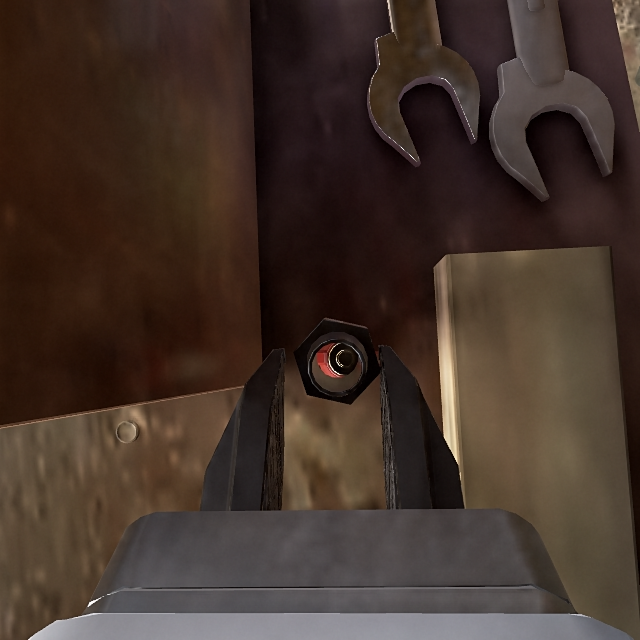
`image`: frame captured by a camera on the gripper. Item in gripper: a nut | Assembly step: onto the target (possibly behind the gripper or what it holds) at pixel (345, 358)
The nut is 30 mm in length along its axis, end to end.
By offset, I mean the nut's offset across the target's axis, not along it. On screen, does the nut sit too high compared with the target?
Yes
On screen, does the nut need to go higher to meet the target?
No
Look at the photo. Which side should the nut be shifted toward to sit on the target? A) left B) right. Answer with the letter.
B
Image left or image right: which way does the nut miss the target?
Image left
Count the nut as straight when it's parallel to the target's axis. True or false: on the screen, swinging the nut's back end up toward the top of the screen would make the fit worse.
False
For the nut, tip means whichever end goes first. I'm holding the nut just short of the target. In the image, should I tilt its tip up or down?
Down
